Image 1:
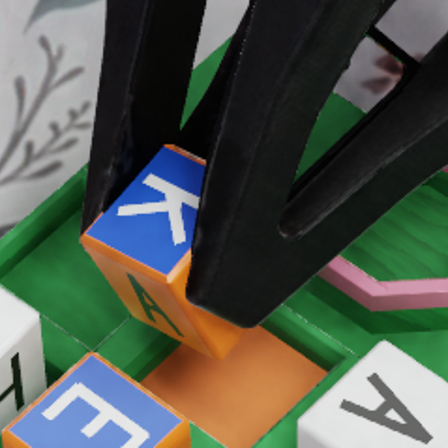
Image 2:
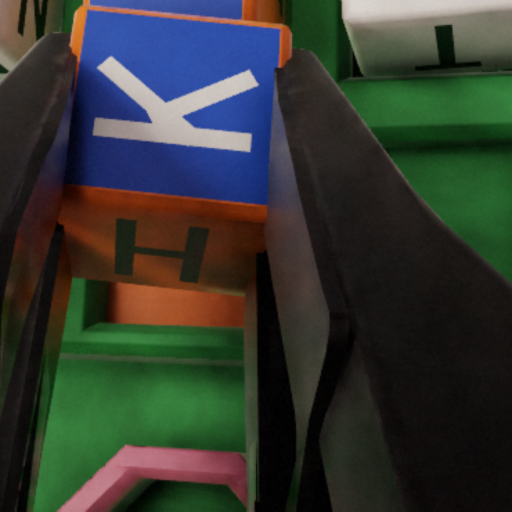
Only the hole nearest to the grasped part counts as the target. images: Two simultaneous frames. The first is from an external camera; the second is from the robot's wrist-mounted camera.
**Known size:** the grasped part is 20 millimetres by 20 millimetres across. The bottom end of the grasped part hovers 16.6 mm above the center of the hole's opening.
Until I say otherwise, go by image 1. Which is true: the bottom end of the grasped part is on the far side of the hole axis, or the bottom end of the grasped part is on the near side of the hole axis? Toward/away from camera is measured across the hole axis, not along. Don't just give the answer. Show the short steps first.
Image 1: leading end at [219, 291], hole at [232, 364]
Image 2: leading end at [163, 198], hole at [185, 230]
Let g be the gap along the axis, d the offset away from image 1's camera, and s the offset to the right in image 1
s ≈ -1.6 mm
In image 1 it looks 10.7 mm out along the axis: 0.58 g + 0.81 d = 10.7
In image 2 it looks 3.8 mm out along the axis: 0.32 g - 0.93 d + 0.2 s = 3.8
Solving: g = 16.6 mm, d = 1.3 mm
Answer: Far side
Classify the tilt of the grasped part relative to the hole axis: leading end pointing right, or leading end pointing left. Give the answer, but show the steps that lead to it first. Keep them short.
Leading end at [219, 291]
20 mm back along its center line: [164, 209]
If it were straight, that would be at [216, 206]
The difference has a component of 52.0 px left
At about 7.03 px/mm, that's 52.0 / 7.03 = 7.4 mm
Its tail end leans asin(7.4 / 20) = 22° that way, so its leading end points right
Answer: Right
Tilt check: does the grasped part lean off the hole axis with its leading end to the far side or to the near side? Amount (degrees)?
3° to the near side
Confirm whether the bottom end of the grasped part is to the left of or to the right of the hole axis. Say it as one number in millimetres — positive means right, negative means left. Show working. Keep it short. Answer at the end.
Leading end at [219, 291], hole at [232, 364]
Gap along the axis ≈ 16.6 mm
Pushed straight in, it lands at [221, 358]
Its miss has a component of 10.7 px left
Scale that way ≈ 6.7 px/mm
Offset = 10.7 / 6.7 = 1.6 mm
Answer: -1.6
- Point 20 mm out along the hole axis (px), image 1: [229, 283]
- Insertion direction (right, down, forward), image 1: [0.09, 0.66, 0.74]
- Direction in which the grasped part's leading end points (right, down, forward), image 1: [0.45, 0.64, 0.62]
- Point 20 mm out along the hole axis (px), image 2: [134, 192]
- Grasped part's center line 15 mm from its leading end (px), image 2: [171, 129]
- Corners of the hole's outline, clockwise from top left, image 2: [97, 136], [287, 131], [283, 335], [84, 328]
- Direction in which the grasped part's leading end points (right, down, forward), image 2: [0.00, 0.48, 0.88]
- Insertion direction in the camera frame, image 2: [0.32, 0.29, 0.90]
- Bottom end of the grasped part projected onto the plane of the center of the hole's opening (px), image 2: [202, 229]
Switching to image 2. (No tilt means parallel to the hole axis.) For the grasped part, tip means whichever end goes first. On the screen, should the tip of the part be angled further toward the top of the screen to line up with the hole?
Yes
